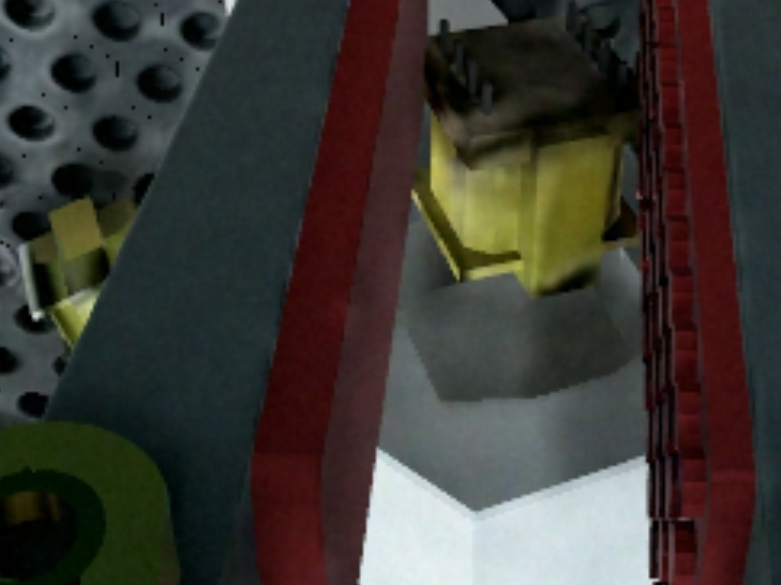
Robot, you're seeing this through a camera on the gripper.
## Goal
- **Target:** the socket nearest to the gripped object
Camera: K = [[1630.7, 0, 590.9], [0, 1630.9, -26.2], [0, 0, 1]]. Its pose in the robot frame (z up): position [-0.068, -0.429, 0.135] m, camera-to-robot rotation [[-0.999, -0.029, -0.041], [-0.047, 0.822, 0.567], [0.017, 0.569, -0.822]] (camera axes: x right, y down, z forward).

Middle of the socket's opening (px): x=518, y=288
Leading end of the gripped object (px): x=522, y=226
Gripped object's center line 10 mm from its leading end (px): x=528, y=116
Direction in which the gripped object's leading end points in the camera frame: [-0.06, 0.89, 0.45]
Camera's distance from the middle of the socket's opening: 14.2 cm
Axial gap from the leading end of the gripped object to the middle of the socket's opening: 12 mm
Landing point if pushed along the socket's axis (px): x=519, y=336
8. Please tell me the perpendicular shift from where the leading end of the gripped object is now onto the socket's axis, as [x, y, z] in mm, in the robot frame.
[0.2, 0.0, -5.4]
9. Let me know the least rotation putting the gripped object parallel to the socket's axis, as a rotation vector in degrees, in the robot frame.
[-8, 0, 1]
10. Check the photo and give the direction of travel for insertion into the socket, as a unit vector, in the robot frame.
[0.00, 1.00, 0.00]
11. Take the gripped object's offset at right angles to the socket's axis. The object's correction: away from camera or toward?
Away from the camera.
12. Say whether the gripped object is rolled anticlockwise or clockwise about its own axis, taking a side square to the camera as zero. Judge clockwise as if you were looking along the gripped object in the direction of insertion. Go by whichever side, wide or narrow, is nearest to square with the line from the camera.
Anticlockwise
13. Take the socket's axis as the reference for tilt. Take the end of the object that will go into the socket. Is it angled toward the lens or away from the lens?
Toward the lens
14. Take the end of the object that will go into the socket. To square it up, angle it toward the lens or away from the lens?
Away from the lens
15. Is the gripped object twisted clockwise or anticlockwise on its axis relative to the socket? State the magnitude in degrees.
Clockwise, 2 deg
